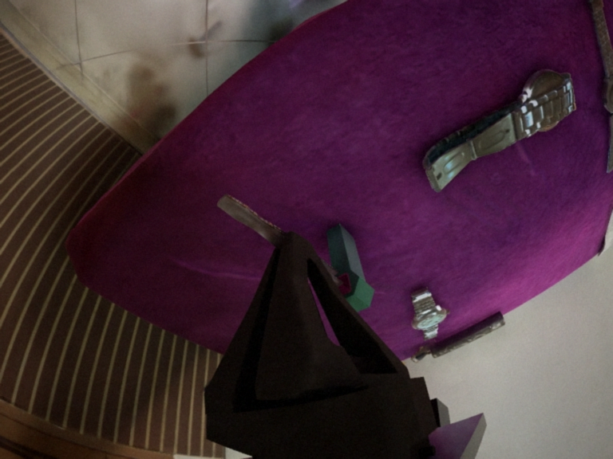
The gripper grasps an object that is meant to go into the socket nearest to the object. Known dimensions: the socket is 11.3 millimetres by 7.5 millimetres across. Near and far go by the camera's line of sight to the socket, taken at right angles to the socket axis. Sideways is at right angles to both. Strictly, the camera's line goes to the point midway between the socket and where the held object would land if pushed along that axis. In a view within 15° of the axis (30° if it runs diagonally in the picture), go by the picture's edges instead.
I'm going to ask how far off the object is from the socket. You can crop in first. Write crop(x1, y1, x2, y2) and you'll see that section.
crop(280, 250, 380, 350)
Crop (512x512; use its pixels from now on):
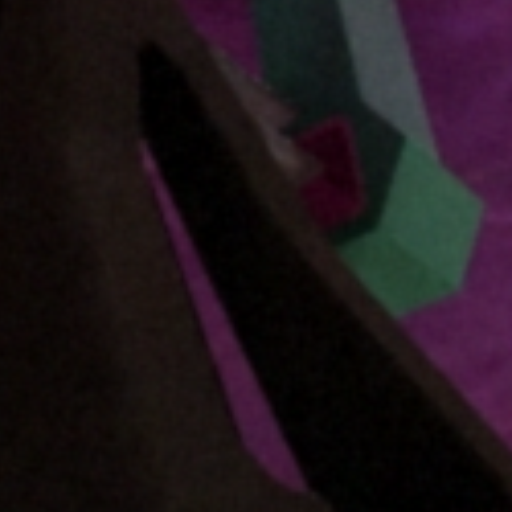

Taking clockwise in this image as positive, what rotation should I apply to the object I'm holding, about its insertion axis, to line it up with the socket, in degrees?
+10.7°

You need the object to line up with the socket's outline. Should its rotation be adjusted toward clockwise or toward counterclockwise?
It should be adjusted toward clockwise.

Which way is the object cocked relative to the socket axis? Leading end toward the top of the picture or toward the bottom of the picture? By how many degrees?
Up, 2.8°

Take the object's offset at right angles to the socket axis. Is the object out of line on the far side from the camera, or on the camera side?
On the far side from the camera, 3.5 mm.

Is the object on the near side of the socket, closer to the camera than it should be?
No

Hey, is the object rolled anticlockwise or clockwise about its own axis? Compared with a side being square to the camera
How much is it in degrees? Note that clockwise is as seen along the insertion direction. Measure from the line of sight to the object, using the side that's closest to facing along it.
Clockwise, 26.0°

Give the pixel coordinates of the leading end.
(297, 152)

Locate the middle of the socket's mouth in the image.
(322, 176)

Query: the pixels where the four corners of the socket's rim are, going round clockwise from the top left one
(287, 148), (344, 121), (359, 206), (300, 233)

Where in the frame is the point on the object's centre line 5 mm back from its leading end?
(271, 134)

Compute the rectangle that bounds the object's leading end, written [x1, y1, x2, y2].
[268, 110, 327, 195]

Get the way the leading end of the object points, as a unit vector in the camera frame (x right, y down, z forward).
[0.64, 0.50, 0.58]

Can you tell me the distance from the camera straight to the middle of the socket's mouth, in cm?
15.7 cm

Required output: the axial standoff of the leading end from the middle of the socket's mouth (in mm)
1.9 mm

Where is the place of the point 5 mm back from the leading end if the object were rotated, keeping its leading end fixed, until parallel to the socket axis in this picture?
(272, 132)

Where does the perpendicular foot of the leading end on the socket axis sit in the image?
(313, 169)

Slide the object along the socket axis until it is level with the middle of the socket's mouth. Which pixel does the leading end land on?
(306, 159)
